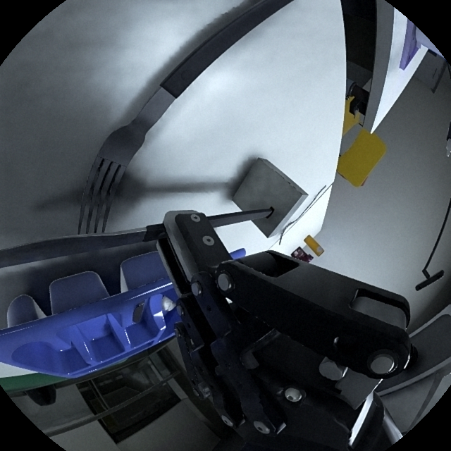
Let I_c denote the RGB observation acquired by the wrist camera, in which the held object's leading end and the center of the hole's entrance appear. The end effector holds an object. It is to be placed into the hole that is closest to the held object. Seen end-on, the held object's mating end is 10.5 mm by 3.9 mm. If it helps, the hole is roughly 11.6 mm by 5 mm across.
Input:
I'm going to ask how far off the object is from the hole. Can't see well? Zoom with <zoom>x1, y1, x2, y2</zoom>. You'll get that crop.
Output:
<zoom>210, 160, 310, 260</zoom>
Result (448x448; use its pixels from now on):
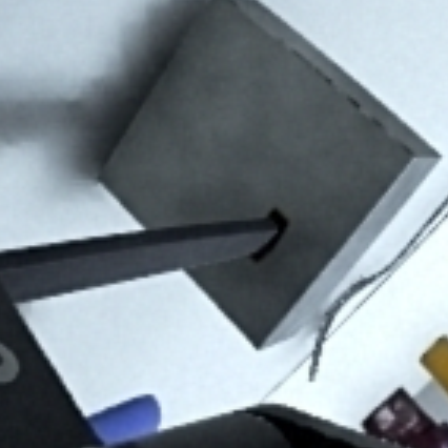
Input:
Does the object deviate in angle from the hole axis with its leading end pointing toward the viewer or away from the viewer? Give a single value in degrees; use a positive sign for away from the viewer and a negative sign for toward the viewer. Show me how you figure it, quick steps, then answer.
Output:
Leading end at (262, 236)
50 mm back along its center line: (89, 266)
If it were straight, that would be at (107, 265)
The difference has a component of 18.5 px away from the viewer
At about 4.93 px/mm, that's 18.5 / 4.93 = 3.8 mm
Its rear end leans asin(3.8 / 50) = 4° that way, so its leading end points toward the viewer
Answer: -4
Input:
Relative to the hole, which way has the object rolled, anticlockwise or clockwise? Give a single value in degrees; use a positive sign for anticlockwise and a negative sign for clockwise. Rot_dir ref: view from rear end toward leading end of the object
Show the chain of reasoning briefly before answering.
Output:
Across its leading end, its midline runs from (257, 229) to (266, 244)
Matched to the hole, that would run from (256, 230) to (268, 243)
So it's rolled about 13° clockwise
Answer: -13
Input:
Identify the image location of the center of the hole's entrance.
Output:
(266, 236)
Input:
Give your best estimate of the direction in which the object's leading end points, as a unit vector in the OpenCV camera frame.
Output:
[0.71, -0.14, 0.69]
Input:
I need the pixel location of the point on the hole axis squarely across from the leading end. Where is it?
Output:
(264, 236)
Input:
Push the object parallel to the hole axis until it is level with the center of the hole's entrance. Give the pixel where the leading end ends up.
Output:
(264, 236)
